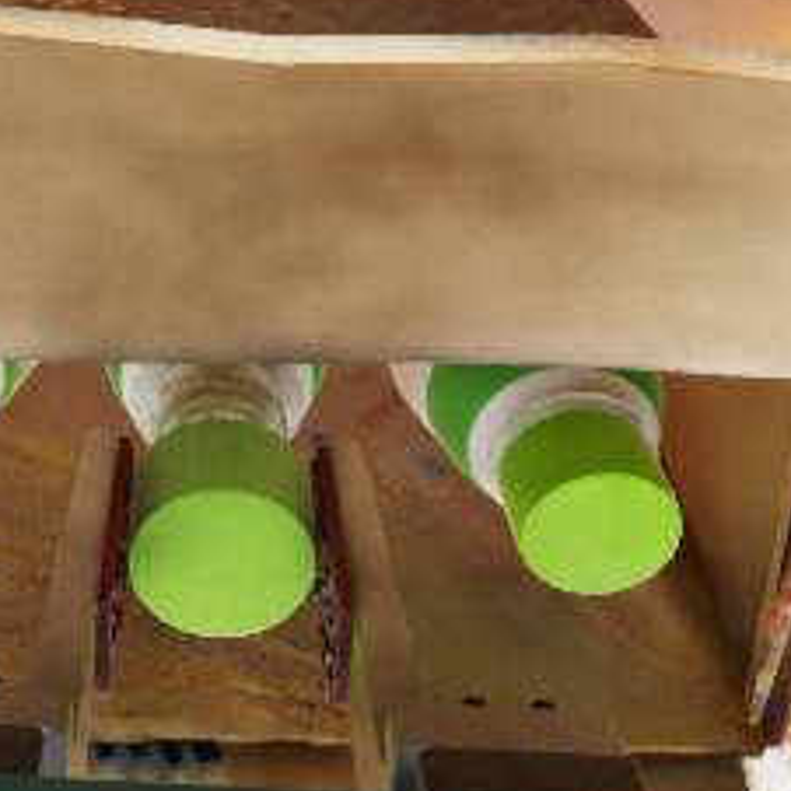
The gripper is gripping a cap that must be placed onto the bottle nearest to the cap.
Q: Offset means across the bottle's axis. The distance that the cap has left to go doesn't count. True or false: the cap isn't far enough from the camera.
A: True

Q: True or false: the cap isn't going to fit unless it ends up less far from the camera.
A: False

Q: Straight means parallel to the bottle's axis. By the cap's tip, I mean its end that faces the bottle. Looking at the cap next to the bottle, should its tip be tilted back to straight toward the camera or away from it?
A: Its tip should be tilted back toward the camera.
